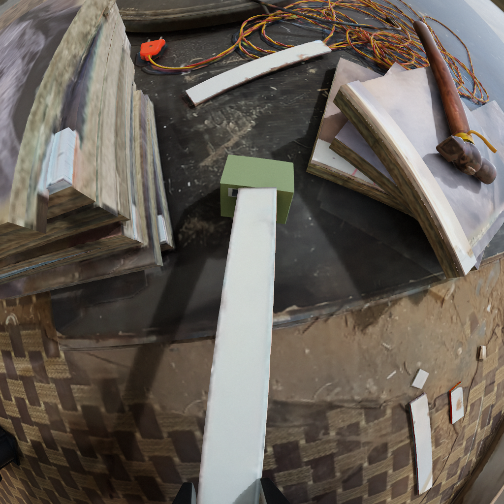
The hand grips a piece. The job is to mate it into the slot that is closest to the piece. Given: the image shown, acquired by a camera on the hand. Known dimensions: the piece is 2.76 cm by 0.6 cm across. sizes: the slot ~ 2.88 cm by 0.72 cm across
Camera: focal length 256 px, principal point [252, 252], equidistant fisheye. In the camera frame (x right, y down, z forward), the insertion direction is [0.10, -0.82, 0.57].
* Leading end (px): [257, 190]

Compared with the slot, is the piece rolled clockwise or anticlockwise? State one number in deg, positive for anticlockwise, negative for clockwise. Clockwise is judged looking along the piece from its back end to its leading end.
11

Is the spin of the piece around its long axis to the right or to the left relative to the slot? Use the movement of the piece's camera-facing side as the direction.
Left
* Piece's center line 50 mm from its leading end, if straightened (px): [250, 245]
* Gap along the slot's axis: 0.6 mm
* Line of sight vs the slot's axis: 43°

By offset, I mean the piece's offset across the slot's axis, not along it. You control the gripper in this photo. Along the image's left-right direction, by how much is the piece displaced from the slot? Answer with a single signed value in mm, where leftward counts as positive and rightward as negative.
-4.6 mm

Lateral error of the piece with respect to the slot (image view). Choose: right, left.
Right
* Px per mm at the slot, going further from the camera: 1.0
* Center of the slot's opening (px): [250, 194]
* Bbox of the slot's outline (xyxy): [231, 188, 270, 200]
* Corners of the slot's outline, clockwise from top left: [231, 188], [270, 193], [269, 200], [231, 195]

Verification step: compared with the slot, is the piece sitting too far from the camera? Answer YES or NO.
NO

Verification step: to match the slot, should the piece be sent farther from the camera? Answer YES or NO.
YES
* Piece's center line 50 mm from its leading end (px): [252, 245]

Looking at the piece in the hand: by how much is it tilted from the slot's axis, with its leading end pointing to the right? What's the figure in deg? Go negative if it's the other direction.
-1

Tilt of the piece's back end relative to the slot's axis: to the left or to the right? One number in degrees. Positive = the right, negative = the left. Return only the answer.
1
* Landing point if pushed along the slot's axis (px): [257, 189]

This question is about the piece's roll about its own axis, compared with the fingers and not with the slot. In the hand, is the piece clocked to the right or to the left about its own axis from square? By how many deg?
Left, 12°
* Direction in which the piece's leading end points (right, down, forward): [0.08, -0.82, 0.56]
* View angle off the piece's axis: 42°
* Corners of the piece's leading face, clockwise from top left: [238, 187], [276, 186], [276, 193], [239, 193]
